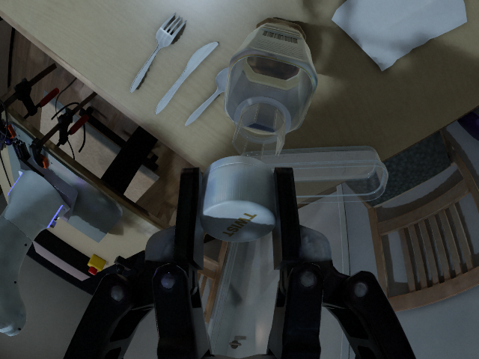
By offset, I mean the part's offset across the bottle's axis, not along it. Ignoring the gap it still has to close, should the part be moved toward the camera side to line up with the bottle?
Yes
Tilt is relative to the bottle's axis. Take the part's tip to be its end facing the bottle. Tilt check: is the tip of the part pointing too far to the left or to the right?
left
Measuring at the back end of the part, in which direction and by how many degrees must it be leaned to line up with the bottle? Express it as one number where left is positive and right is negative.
+10°
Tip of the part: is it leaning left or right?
Left.
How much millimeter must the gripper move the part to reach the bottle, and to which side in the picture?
4.6 mm to the right
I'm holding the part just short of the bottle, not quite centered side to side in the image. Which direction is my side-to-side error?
Leftward.
